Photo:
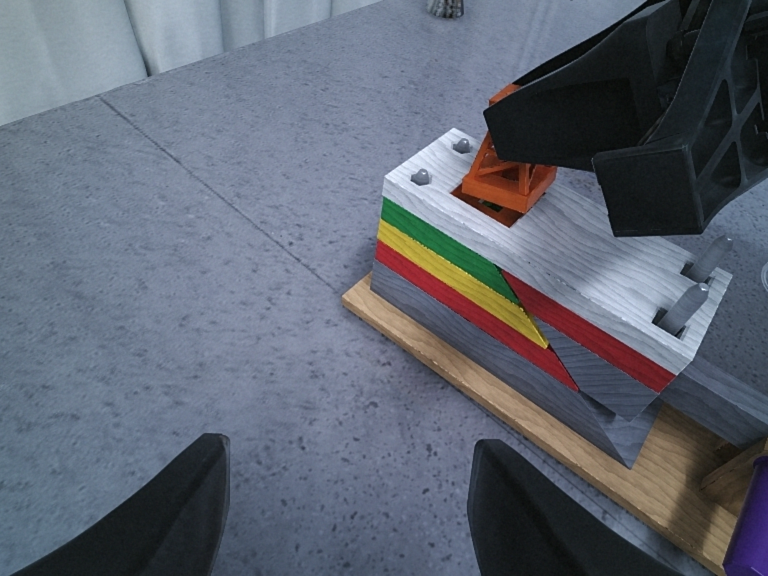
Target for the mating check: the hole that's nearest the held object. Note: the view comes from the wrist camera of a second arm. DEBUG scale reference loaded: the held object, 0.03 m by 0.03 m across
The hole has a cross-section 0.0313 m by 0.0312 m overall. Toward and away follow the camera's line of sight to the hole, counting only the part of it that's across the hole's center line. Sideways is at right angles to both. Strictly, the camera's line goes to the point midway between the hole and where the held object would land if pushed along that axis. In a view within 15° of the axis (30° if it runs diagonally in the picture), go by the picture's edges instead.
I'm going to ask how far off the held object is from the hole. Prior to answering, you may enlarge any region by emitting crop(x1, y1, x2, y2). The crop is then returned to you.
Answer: crop(400, 100, 620, 320)
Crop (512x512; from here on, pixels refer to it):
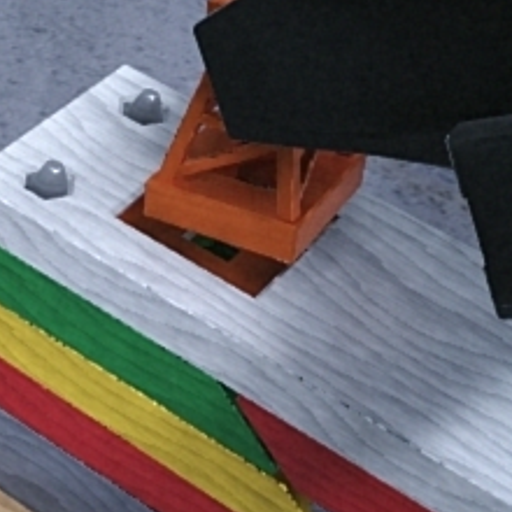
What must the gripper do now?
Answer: Tilt the held object's upper end 11.5° right and 2.4° towards the camera, pivoting on its leading end. Twist it 2.2° clockwise, as seen from its upper end. Shift the held object 4.0 mm left. Then guide it straight in.
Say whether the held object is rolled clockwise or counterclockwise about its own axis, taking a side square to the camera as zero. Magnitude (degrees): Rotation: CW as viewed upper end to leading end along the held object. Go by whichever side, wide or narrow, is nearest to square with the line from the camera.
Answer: Clockwise, 23.2°
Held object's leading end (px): (252, 202)
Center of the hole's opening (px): (225, 215)
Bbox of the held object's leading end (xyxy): [141, 145, 362, 267]
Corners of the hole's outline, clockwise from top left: (110, 213), (198, 142), (337, 217), (256, 297)
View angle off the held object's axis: 57.2°
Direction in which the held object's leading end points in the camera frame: [0.06, 0.72, 0.69]
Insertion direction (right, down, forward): [-0.11, 0.64, 0.76]
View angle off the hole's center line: 53.3°
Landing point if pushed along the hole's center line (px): (245, 221)
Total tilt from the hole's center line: 11.7°
